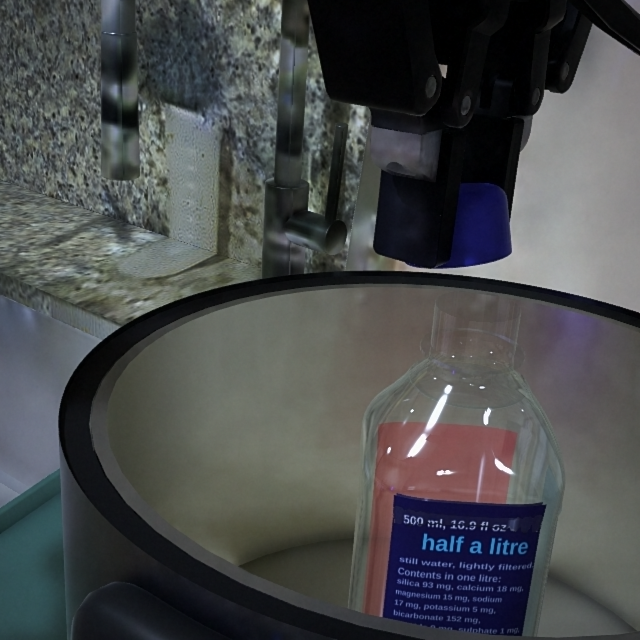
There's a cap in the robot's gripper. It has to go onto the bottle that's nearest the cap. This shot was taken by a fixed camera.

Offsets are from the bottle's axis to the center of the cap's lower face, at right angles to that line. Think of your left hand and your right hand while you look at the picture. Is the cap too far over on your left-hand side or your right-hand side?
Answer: It's too far over on the left-hand side.
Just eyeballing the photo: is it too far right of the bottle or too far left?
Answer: It's too far left.
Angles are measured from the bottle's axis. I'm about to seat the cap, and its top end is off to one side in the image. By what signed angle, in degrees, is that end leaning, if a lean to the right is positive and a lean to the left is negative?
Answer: -12°
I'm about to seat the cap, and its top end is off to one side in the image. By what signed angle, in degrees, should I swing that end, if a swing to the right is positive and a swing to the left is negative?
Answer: 12°
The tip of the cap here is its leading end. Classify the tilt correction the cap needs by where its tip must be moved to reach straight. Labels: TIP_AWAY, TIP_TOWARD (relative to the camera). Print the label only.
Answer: TIP_AWAY
